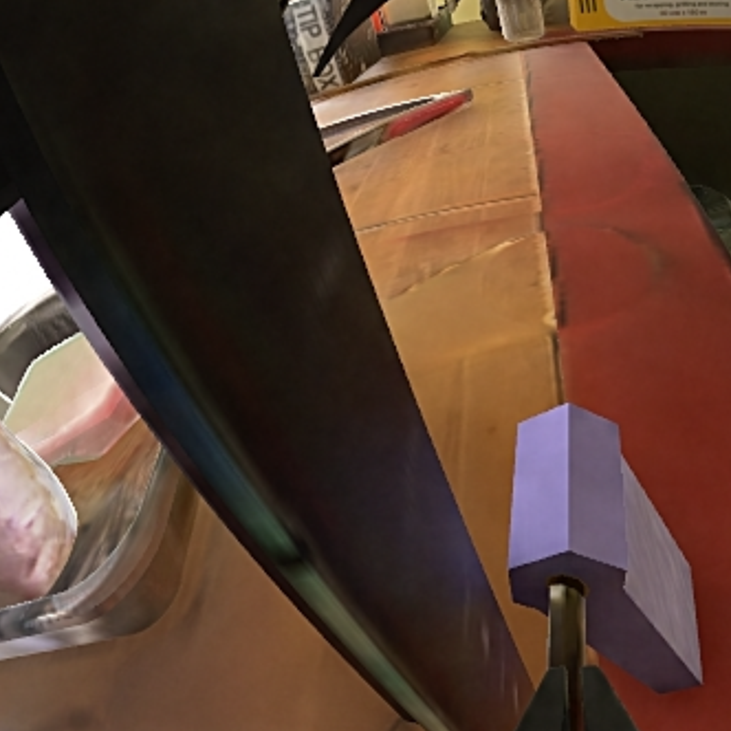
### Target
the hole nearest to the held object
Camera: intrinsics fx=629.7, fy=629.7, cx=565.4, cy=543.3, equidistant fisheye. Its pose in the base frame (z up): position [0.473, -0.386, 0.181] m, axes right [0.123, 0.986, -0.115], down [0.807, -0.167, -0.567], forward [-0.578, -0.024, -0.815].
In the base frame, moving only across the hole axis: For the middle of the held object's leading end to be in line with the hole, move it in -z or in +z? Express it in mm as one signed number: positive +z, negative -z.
-2.1

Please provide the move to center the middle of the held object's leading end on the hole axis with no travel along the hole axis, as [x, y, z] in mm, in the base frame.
[0.0, -0.2, -2.1]

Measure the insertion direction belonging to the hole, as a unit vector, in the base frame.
[-0.99, 0.13, 0.00]

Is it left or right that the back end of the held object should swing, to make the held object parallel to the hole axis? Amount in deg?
0°

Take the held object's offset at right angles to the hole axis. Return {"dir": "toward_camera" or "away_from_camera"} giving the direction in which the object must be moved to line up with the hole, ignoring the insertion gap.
{"dir": "away_from_camera"}

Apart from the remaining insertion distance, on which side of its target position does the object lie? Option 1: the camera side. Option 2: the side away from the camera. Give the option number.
1

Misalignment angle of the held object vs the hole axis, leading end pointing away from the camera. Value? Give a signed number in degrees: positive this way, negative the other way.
2

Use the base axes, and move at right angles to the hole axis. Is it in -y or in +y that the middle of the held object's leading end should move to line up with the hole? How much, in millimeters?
-y, 0.2 mm

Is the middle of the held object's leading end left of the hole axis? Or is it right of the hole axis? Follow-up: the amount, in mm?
Left, 0.1 mm
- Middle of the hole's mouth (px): (567, 587)
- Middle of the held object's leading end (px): (566, 593)
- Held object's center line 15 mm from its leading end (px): (566, 658)
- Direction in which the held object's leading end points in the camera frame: [0.00, -0.80, 0.60]

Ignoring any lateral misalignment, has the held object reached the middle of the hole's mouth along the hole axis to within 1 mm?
No
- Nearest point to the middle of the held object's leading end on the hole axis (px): (567, 598)
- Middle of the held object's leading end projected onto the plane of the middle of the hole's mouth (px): (567, 582)
